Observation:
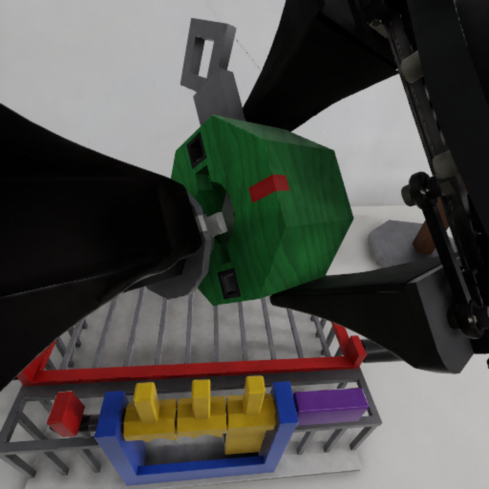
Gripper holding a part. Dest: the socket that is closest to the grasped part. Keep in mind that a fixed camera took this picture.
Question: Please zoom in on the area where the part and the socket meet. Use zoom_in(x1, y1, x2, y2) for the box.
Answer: zoom_in(90, 140, 300, 350)
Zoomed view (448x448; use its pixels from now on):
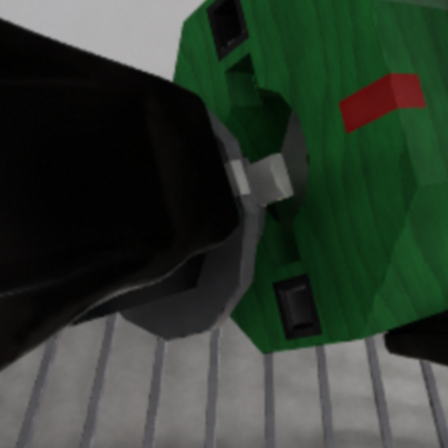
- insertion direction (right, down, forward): [0.73, -0.13, 0.67]
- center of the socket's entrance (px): (261, 161)
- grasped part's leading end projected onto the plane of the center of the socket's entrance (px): (243, 200)
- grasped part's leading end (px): (221, 203)
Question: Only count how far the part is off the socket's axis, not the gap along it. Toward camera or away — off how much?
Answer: 6.9 mm away from the camera.
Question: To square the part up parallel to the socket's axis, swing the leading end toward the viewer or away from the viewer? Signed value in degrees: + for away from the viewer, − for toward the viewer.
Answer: -12
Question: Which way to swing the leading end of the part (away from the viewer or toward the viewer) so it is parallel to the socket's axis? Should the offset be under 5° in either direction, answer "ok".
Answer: toward
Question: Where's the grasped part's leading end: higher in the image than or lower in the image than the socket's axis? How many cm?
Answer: lower, 0.66 cm
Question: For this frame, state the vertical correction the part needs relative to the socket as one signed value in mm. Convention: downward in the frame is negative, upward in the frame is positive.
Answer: +6.6 mm
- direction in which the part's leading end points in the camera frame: [0.57, -0.15, 0.81]
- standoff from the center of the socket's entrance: 0.48 cm
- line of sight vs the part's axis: 45°
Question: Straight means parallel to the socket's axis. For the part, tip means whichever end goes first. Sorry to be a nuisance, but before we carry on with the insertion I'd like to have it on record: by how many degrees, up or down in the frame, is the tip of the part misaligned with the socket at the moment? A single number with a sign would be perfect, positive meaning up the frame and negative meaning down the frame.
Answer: +2°
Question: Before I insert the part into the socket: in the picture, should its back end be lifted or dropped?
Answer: Lifted
